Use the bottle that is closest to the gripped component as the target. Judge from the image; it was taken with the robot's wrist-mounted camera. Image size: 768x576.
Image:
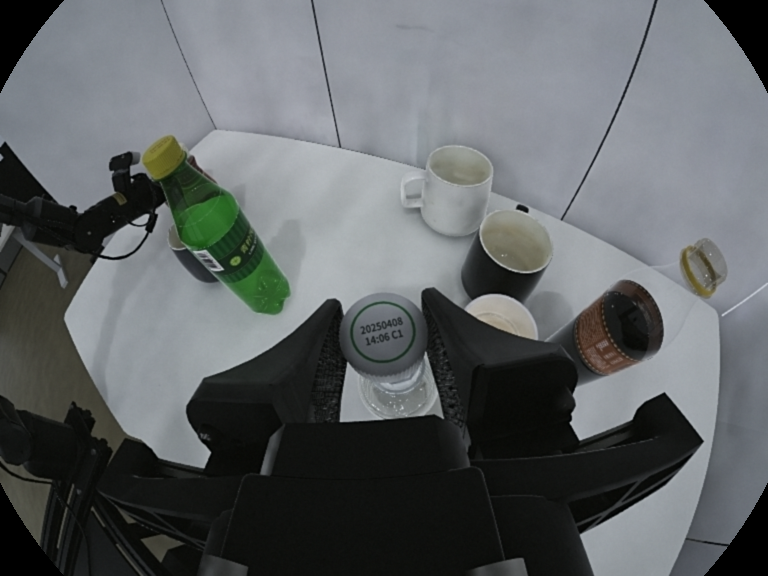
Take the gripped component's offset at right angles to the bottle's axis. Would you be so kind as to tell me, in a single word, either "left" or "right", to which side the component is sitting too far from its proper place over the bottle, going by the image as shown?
left
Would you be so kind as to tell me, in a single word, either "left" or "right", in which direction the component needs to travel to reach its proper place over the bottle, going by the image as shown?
right
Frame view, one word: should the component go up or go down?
up
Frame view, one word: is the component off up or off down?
down
